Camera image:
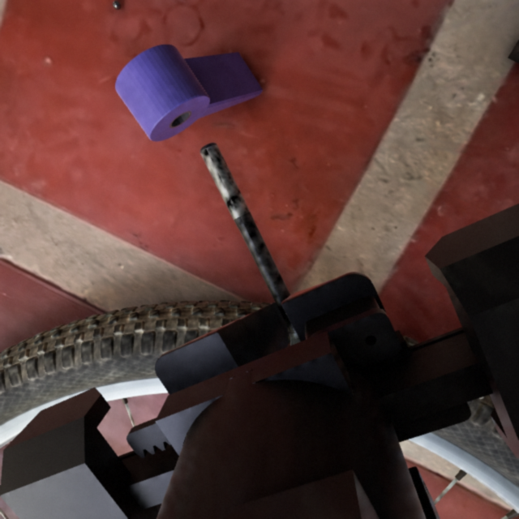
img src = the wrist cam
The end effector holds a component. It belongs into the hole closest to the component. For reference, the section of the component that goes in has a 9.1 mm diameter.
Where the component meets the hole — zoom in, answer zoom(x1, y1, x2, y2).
zoom(140, 90, 280, 230)
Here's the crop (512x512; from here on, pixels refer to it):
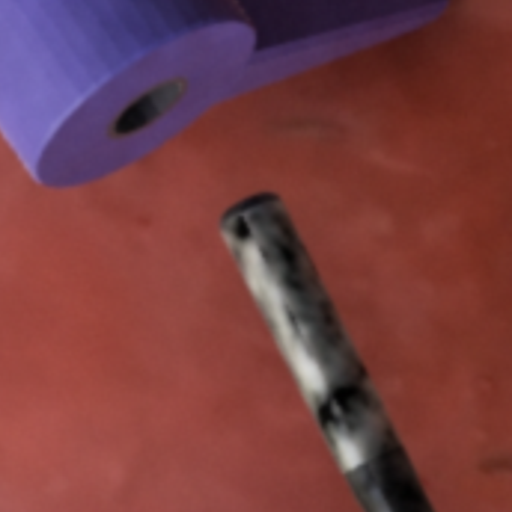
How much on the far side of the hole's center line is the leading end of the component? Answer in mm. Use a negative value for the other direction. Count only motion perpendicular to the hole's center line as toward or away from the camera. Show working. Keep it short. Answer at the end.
Leading end at (246, 205), hole at (147, 108)
Gap along the axis ≈ 16.3 mm
Pushed straight in, it lands at (174, 100)
Its miss has a component of 8.4 px to the far side
Scale that way ≈ 2.42 px/mm
Offset = 8.4 / 2.42 = 3.5 mm
Answer: 3.5
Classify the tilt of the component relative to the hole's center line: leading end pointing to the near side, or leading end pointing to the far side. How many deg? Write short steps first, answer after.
If it were straight, the component would be seen about 78° from end-on
It's seen about 77° from end-on
Its back end leans 78 - 77 = 1° to the near side, so its leading end points to the far side
Answer: far side, 1 degree
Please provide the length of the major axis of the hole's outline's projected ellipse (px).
79 px
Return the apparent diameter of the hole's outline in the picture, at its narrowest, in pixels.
25 px
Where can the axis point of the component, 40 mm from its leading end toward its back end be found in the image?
(381, 475)
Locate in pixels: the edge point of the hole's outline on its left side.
(114, 131)
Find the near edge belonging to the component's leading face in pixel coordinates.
(241, 198)
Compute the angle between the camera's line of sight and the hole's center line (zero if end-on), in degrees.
73 degrees
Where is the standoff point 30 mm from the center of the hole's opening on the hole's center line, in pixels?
(282, 303)
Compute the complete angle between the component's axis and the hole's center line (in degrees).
8 degrees
